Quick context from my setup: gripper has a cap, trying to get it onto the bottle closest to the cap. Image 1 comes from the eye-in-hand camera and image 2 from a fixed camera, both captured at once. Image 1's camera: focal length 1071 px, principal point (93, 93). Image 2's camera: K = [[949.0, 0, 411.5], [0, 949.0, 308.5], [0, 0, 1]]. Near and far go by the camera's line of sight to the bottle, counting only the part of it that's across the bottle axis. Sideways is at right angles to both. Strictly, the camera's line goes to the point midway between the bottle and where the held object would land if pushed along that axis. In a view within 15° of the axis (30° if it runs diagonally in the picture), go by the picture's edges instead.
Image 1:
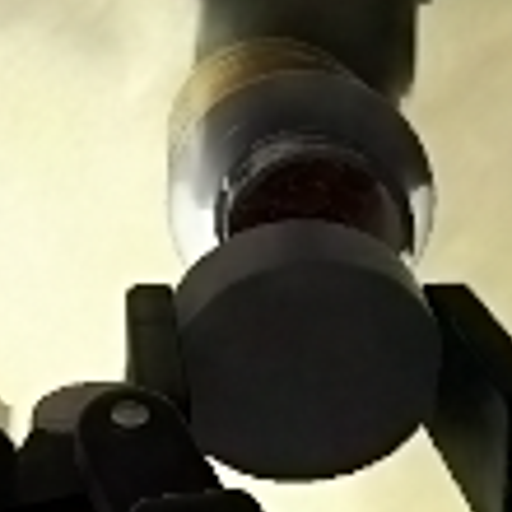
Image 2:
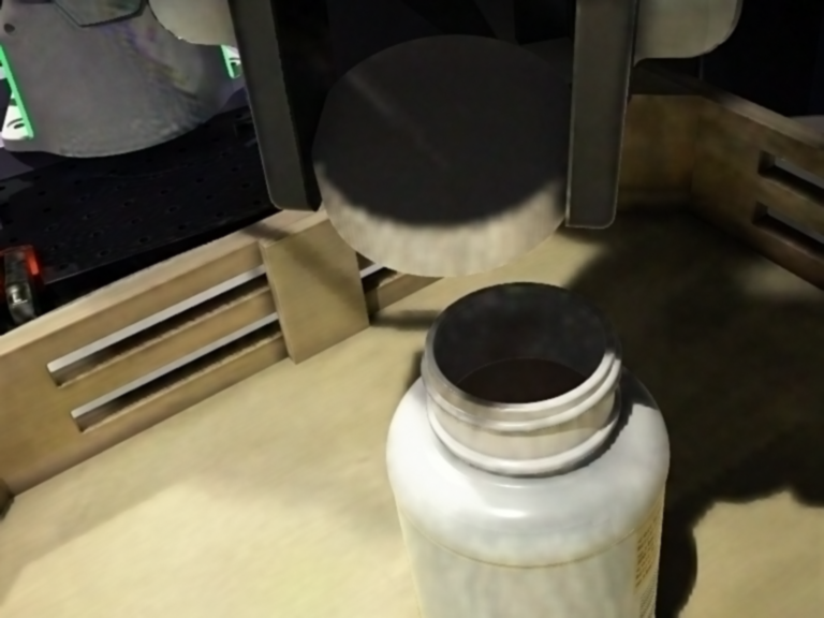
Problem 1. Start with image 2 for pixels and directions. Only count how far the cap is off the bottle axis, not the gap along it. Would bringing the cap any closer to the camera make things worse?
Yes

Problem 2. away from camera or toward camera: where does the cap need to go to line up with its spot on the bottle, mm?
away from camera, 1.4 mm

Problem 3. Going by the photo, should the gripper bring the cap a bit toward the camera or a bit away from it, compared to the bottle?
A bit away from the camera, 1.4 mm.

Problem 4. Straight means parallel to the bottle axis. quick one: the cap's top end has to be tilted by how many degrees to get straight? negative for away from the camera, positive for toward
-16°

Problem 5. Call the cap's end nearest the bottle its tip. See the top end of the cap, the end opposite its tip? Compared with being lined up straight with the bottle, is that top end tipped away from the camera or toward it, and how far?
Toward the camera, 16 degrees.

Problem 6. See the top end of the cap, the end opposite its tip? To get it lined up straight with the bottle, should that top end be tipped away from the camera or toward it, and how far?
Away from the camera, 16 degrees.

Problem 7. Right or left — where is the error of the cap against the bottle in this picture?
Left
